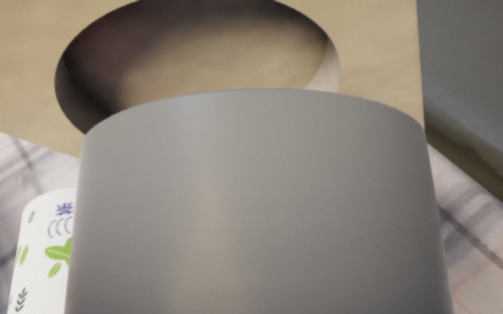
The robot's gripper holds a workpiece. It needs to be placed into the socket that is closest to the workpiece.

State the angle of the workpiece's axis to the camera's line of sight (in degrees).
74
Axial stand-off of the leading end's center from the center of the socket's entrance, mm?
20.7 mm
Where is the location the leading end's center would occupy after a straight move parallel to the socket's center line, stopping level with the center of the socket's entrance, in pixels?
(240, 91)
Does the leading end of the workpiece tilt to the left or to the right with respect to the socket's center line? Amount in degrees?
7 deg right
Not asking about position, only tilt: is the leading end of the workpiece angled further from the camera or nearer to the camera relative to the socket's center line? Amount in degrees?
8 deg nearer
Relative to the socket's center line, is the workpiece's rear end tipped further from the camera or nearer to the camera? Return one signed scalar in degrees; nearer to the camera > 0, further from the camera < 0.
-8
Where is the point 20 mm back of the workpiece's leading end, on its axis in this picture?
(254, 250)
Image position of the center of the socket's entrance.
(207, 107)
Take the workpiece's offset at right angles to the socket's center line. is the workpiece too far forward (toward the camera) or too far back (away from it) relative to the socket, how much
too far forward, 5.6 mm
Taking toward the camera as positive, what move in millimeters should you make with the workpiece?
-5.6 mm
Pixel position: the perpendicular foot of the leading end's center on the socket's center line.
(214, 176)
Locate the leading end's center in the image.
(252, 162)
